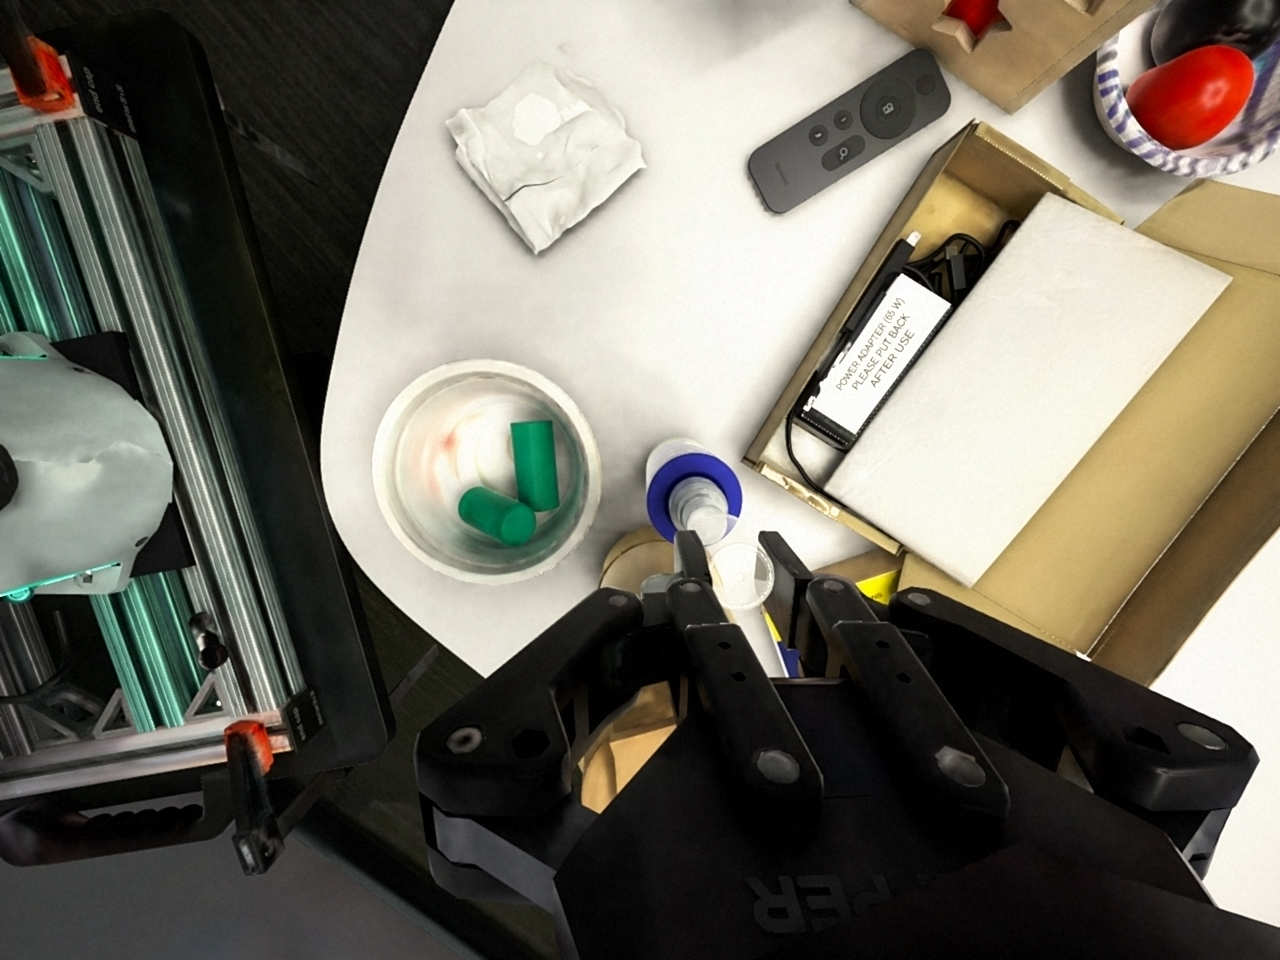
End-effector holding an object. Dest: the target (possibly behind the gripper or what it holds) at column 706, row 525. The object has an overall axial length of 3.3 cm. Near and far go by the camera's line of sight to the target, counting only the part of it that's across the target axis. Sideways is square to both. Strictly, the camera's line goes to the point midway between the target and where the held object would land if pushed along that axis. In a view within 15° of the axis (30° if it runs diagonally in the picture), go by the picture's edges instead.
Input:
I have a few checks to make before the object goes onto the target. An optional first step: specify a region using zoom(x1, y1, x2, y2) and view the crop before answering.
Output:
zoom(660, 470, 820, 630)
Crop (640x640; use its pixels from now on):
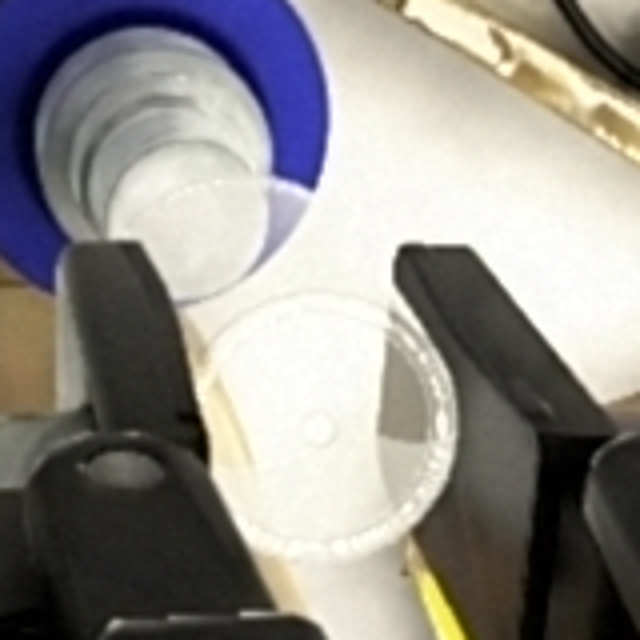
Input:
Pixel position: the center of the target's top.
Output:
(186, 220)
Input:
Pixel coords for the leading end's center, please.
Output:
(238, 324)
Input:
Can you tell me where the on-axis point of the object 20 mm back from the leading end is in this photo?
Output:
(283, 383)
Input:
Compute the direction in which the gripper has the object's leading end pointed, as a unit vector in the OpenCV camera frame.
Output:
[-0.02, -0.10, 0.99]
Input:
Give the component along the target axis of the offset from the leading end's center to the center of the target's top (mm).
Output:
31.6
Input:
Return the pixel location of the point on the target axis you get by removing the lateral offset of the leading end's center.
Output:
(227, 305)
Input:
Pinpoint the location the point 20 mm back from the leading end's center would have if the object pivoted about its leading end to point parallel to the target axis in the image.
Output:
(273, 396)
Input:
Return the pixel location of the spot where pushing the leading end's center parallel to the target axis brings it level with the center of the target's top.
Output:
(195, 237)
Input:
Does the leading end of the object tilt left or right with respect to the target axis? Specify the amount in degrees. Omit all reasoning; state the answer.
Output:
3° left
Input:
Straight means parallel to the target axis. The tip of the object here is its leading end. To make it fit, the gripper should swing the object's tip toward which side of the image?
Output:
Right
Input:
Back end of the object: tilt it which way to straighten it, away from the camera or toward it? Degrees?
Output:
Away from the camera, 2°
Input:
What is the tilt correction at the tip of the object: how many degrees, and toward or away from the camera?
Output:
2° toward the camera
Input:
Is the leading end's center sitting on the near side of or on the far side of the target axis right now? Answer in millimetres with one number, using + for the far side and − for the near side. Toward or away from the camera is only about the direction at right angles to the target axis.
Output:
+2.0
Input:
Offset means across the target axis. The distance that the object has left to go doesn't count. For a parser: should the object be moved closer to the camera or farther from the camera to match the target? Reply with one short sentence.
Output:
It should be moved closer to the camera.
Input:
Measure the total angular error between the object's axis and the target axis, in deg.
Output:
4
